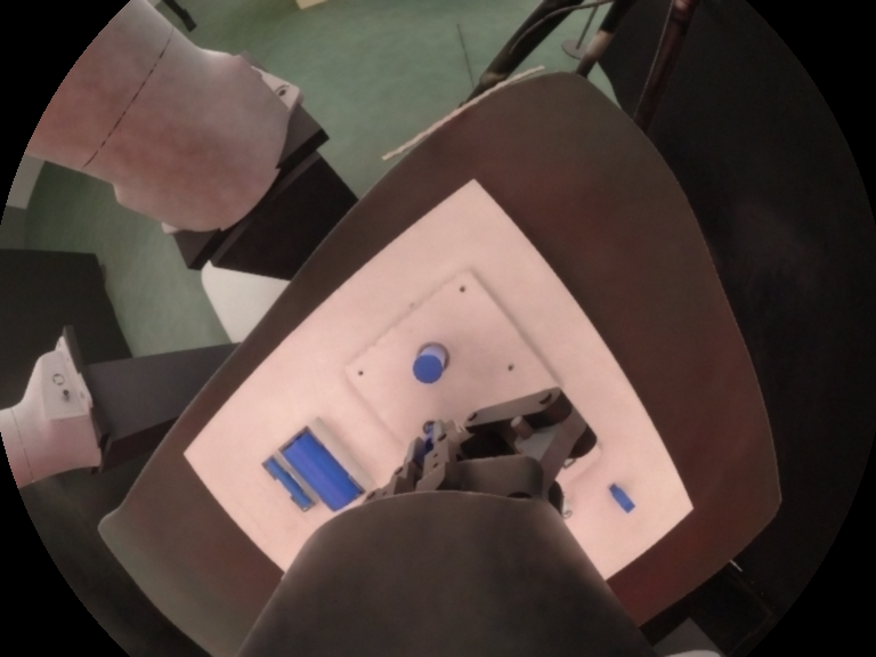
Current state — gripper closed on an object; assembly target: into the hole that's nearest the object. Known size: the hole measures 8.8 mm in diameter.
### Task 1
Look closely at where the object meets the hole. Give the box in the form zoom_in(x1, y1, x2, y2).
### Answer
zoom_in(360, 380, 480, 500)
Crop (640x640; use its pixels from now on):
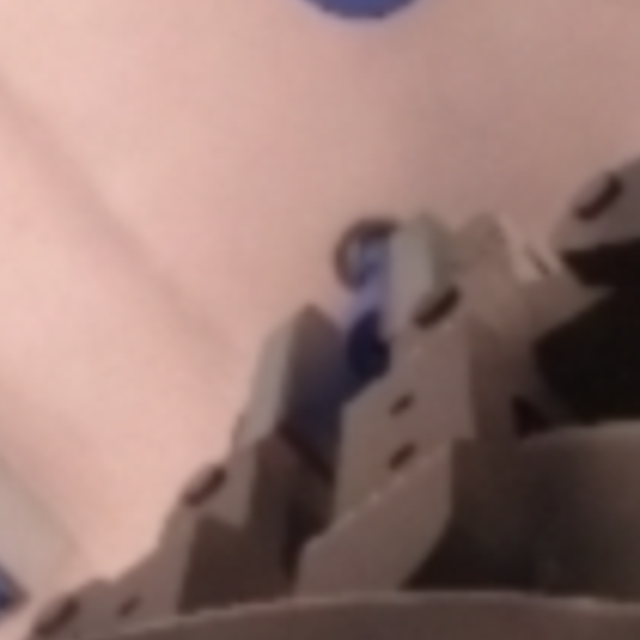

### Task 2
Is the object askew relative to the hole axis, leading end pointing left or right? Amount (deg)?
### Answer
Hard to tell from this view: probably between 62° left and 1° right. I'd look again from closer, or from another side.

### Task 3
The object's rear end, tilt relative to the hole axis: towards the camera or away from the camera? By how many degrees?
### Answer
Hard to tell from this view: probably between 39° towards and 24° away. A closer look or another angle would help.

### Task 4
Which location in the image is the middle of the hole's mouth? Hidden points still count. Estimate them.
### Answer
x=383, y=260

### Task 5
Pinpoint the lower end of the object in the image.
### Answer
x=388, y=264

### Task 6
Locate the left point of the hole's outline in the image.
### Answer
x=349, y=254

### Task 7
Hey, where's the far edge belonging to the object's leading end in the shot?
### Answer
x=383, y=293

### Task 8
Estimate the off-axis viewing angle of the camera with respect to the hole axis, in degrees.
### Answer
22

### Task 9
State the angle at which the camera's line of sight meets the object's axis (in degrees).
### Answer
21

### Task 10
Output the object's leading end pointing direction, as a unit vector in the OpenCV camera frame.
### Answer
[-0.06, -0.04, 1.00]

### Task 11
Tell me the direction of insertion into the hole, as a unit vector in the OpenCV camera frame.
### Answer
[0.05, -0.05, 1.00]

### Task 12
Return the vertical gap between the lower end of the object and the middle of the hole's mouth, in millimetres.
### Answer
1.8

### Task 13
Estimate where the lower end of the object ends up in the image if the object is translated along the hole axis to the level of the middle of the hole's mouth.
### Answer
x=389, y=259

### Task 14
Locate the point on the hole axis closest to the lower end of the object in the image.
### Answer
x=382, y=265
